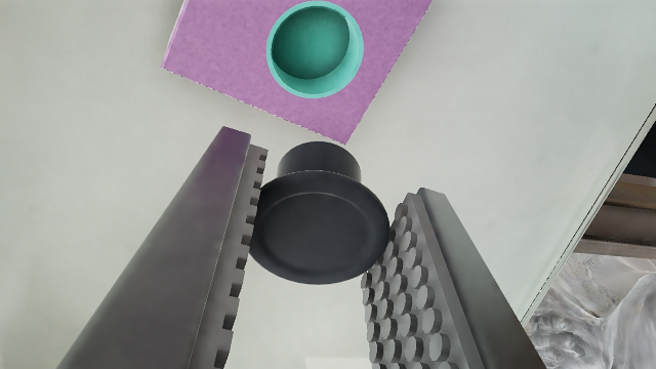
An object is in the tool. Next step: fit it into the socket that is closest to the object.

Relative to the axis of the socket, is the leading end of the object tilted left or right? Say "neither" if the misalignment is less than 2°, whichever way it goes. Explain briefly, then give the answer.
Leading end at [319, 175]
10 mm back along its center line: [316, 209]
If it were straight, that would be at [328, 205]
The difference has a component of 12.5 px left
At about 5.67 px/mm, that's 12.5 / 5.67 = 2.2 mm
Its rear end leans asin(2.2 / 10) = 13° that way, so its leading end points right
Final answer: Right
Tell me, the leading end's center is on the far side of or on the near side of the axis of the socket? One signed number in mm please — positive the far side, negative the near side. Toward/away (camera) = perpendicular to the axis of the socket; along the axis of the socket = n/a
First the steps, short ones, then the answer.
Leading end at [319, 175], socket at [315, 52]
Gap along the axis ≈ 31.3 mm
Pushed straight in, it lands at [298, 109]
Its miss has a component of 46.6 px to the far side
Scale that way ≈ 3.96 px/mm
Offset = 46.6 / 3.96 = 11.8 mm
Final answer: 11.8
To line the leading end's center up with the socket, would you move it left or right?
Right
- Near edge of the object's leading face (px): [303, 141]
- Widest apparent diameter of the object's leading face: 84 px
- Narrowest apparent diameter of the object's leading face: 67 px
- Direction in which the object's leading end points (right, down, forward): [0.02, -0.62, 0.79]
